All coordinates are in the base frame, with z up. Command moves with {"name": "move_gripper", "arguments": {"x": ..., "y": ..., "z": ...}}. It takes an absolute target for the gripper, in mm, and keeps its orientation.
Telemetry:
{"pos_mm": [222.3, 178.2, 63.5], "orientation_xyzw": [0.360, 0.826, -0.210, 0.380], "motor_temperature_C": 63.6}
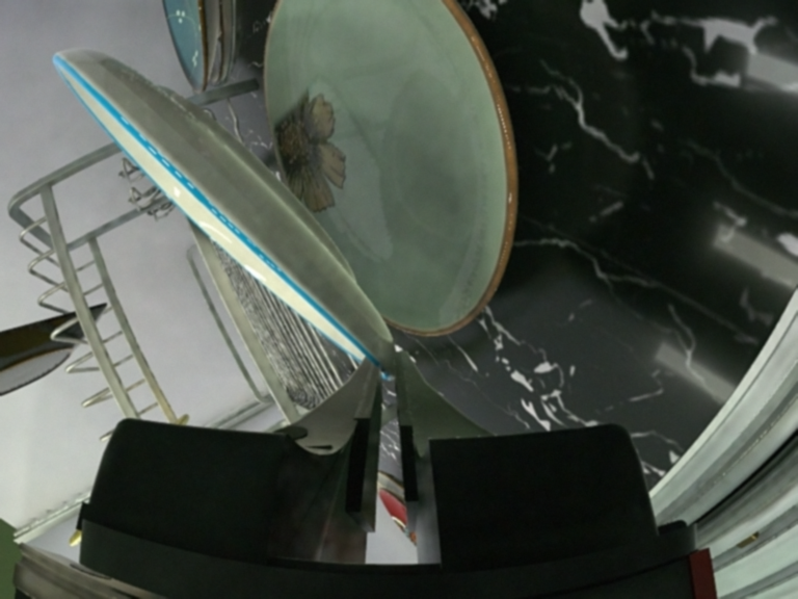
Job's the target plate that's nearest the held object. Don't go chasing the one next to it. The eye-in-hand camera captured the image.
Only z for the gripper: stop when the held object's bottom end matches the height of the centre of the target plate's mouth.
{"name": "move_gripper", "arguments": {"x": 222.3, "y": 178.2, "z": 12.9}}
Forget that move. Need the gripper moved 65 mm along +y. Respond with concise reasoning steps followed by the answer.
Now at [222.3, 178.2, 63.5]
Move by [0.0, 65.0, 0.0]
x: 222.3 + 0.0 = 222.3
y: 178.2 + 65.0 = 243.2
z: 63.5 + 0.0 = 63.5
So: {"name": "move_gripper", "arguments": {"x": 222.3, "y": 243.2, "z": 63.5}}
